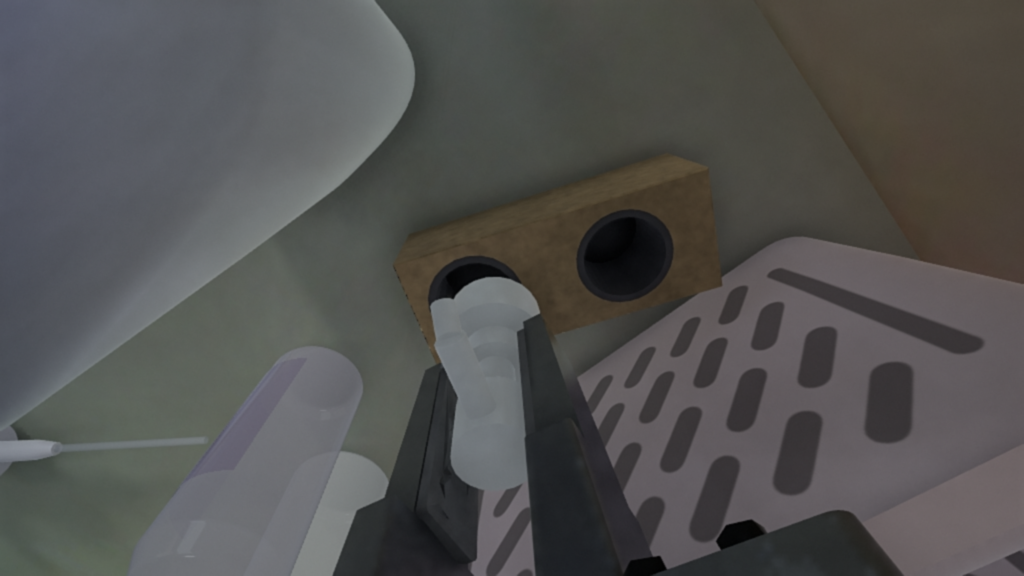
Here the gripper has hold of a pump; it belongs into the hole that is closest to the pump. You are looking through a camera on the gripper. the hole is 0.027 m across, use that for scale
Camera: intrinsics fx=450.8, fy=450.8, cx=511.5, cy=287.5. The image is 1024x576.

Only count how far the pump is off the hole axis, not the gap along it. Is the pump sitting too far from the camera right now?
No
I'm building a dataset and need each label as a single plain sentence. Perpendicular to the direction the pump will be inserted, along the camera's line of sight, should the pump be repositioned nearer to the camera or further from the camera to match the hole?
It should be repositioned further from the camera.
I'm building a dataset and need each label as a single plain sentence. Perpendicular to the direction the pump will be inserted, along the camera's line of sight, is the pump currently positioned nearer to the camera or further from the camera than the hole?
It is positioned nearer to the camera.
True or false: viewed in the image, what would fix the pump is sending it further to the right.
False
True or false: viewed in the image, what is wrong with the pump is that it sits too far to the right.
True
